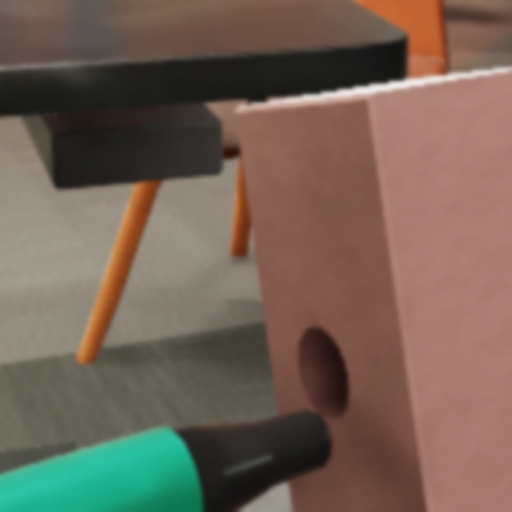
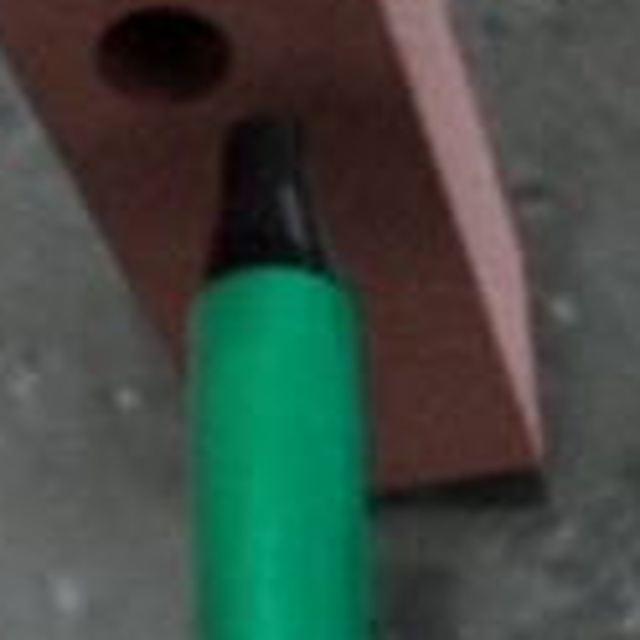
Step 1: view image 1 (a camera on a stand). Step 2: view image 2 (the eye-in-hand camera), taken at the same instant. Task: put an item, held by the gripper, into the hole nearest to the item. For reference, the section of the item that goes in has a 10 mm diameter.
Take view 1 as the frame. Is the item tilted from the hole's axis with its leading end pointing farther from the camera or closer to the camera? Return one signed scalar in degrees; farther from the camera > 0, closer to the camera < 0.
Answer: 0
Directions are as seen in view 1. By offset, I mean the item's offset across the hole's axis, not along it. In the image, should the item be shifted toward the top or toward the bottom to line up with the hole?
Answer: Toward the top
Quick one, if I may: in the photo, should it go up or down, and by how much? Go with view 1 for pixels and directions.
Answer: Up, 6.5 mm
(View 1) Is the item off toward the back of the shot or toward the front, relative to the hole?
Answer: Toward the front
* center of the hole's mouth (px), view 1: (322, 373)
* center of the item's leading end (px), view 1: (319, 436)
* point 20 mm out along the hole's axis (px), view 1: (165, 416)
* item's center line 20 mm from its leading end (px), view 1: (154, 490)
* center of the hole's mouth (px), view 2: (163, 57)
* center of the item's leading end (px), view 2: (264, 134)
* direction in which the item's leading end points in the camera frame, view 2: [0.00, -0.83, 0.56]
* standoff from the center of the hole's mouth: 5.4 mm
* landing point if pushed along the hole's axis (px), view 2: (263, 83)
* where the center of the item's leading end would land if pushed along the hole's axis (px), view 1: (360, 424)
